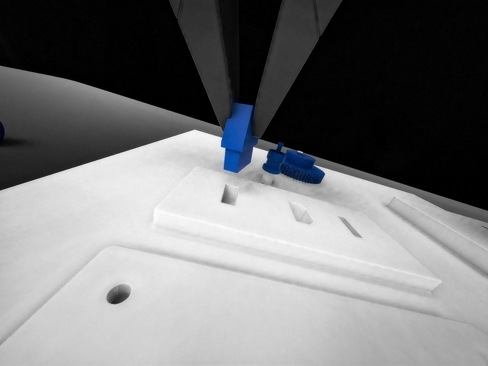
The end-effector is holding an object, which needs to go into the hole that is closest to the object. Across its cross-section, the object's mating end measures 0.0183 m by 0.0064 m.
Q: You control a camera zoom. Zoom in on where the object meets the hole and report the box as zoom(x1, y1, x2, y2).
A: zoom(170, 90, 330, 250)
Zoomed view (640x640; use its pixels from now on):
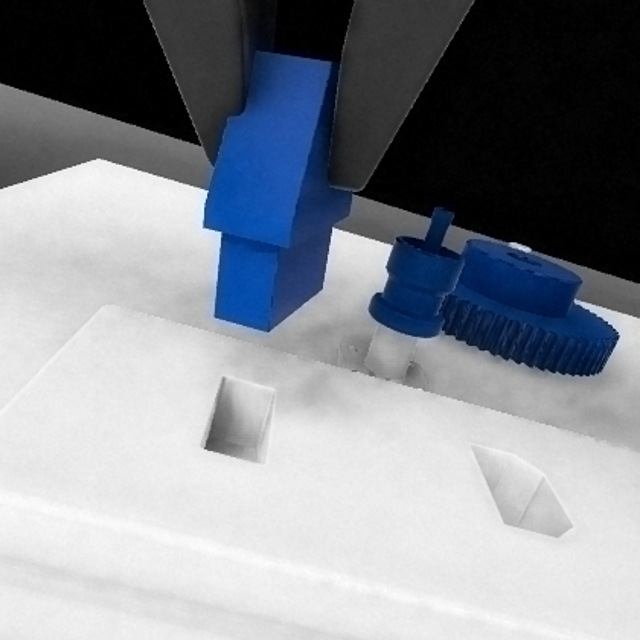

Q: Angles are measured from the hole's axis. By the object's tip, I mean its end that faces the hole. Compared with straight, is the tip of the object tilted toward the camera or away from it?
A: The tip is tilted 2° away from the camera.

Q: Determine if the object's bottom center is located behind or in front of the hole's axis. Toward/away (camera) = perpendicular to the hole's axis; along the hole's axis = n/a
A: Behind

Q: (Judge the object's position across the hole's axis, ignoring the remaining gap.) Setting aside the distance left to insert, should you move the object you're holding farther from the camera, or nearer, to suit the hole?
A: Nearer

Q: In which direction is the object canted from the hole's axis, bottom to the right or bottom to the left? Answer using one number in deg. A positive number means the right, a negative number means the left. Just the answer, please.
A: 8

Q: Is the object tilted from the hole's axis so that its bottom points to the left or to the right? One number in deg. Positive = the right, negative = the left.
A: 8

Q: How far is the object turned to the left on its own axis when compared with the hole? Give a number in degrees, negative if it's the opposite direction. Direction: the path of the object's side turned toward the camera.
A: 18
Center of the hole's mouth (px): (242, 414)
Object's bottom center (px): (273, 302)
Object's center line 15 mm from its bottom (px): (290, 171)
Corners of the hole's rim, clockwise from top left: (223, 374), (276, 389), (266, 464), (199, 446)
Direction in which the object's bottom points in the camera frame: [-0.14, 0.89, 0.43]
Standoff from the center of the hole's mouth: 14 mm
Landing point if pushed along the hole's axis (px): (243, 406)
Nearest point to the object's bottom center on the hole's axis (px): (273, 308)
